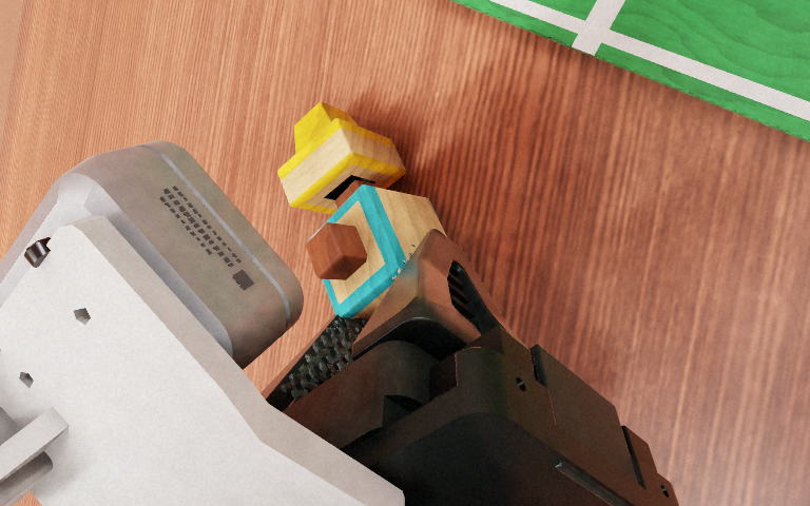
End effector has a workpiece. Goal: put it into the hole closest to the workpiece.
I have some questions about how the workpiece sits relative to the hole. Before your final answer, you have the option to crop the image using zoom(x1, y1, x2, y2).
zoom(290, 130, 450, 290)
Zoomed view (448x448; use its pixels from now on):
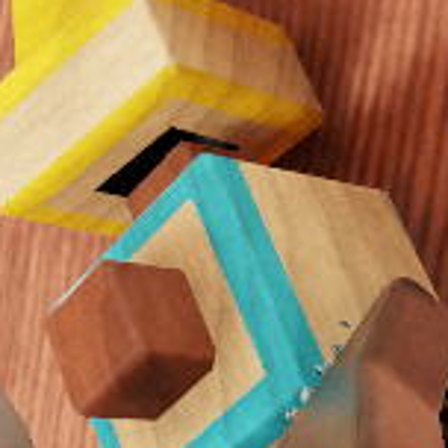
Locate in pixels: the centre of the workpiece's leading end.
(187, 173)
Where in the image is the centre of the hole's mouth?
(168, 168)
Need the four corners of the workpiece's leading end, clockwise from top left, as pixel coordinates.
(179, 130), (259, 148), (195, 212), (115, 198)
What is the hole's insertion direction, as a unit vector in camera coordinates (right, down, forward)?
[-0.38, -0.86, 0.34]
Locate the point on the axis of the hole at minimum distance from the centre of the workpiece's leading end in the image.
(173, 180)
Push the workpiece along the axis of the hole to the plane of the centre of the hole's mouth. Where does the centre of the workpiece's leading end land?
(182, 161)
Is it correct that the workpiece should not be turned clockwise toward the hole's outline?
No
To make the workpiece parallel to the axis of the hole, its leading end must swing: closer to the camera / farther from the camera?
Closer
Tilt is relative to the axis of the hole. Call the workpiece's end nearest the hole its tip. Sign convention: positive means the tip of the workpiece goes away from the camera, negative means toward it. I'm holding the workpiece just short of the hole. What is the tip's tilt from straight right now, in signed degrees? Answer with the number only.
5
